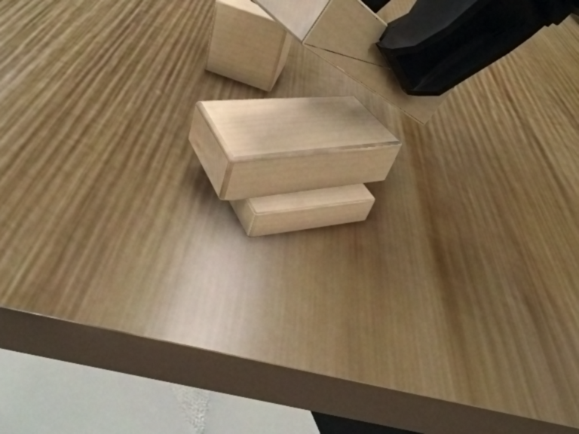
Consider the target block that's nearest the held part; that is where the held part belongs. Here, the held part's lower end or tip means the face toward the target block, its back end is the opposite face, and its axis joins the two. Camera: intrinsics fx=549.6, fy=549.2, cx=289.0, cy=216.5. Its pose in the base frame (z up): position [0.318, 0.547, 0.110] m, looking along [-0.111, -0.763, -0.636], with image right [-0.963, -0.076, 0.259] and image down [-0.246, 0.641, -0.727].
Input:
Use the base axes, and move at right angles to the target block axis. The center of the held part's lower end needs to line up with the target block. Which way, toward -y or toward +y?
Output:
+y
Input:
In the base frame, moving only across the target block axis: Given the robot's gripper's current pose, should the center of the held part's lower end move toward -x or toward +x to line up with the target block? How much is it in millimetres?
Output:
6 mm +x
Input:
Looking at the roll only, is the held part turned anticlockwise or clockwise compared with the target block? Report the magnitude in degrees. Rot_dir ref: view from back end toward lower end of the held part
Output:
1 deg anticlockwise
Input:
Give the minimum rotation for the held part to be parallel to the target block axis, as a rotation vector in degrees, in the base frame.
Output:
[-17, 20, 0]
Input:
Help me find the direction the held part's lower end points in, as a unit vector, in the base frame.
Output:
[0.35, 0.28, -0.90]
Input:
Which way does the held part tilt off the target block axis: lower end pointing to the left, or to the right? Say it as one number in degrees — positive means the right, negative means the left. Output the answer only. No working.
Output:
-18
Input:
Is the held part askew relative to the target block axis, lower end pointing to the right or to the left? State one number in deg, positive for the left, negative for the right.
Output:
18
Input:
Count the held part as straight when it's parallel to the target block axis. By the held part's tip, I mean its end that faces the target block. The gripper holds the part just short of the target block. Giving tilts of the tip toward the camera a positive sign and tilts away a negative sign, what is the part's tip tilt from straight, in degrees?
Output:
+20°
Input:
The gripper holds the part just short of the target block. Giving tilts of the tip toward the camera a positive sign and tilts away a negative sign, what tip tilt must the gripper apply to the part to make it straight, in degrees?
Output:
-20°
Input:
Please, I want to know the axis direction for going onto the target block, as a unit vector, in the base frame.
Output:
[0.00, 0.00, -1.00]
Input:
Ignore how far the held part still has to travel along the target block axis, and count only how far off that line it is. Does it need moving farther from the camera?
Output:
No.
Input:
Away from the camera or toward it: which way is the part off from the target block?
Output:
away
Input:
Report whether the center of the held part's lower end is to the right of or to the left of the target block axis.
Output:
Right
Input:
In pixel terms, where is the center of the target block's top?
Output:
x=302, y=122
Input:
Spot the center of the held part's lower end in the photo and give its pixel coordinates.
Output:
x=341, y=66
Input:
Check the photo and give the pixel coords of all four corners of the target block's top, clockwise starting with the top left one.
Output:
x=191, y=99, x=355, y=93, x=404, y=143, x=232, y=160
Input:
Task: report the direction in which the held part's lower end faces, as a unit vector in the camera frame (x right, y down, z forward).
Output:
[-0.59, 0.75, 0.32]
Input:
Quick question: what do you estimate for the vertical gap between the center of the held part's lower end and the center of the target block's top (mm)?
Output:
20
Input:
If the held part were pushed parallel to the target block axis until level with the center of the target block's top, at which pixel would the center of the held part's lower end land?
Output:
x=320, y=125
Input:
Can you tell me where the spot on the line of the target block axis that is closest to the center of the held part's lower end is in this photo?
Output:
x=322, y=62
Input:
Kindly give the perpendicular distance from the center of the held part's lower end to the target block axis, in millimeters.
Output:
6
